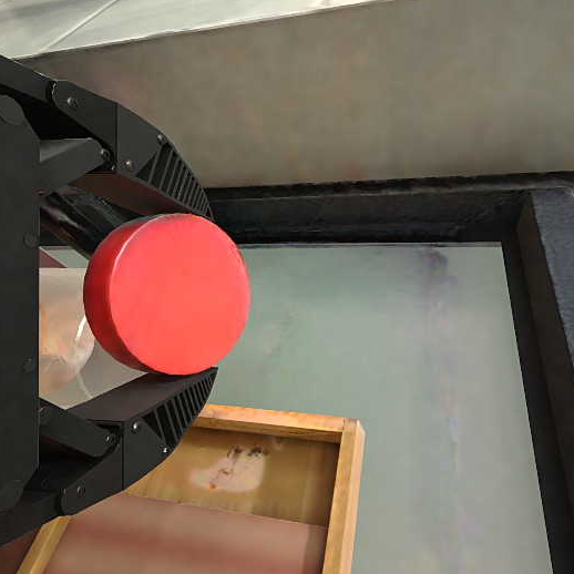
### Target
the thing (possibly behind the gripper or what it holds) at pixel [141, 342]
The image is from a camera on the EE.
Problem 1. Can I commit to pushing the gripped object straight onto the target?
No. Swing the gripped object's rear end 14° farther from the camera, pivoting on its leading end. Shift the gripped object 0.0235 m down in the image and 0.0035 m farther from the camera. Then push it straight on.
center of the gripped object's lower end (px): [171, 294]
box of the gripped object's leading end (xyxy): [82, 216, 229, 372]
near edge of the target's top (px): [73, 345]
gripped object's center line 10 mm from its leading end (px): [186, 294]
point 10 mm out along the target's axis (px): [159, 343]
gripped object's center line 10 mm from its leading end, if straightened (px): [190, 294]
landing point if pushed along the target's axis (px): [141, 293]
